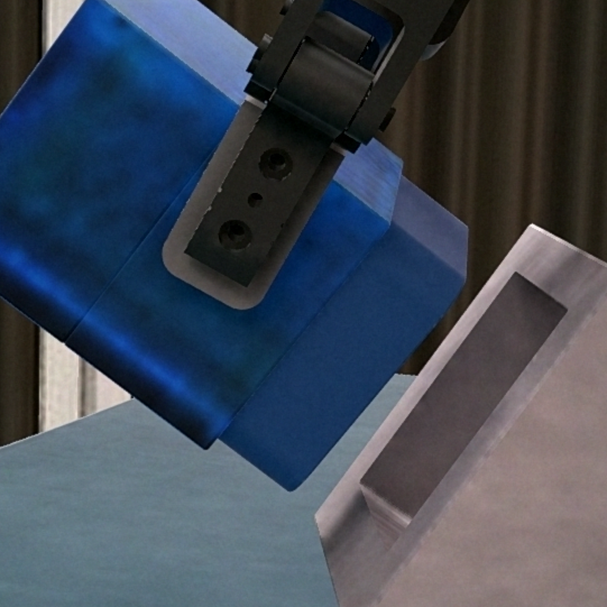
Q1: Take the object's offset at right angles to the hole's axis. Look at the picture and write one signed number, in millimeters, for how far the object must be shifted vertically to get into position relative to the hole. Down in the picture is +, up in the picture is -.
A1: -1.0 mm
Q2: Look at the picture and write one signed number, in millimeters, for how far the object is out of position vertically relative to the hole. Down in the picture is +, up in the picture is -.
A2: +1.0 mm
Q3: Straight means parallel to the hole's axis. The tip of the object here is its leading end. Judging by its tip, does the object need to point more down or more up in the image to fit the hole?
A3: up
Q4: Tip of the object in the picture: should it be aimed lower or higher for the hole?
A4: higher
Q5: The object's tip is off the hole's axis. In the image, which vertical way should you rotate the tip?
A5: Up
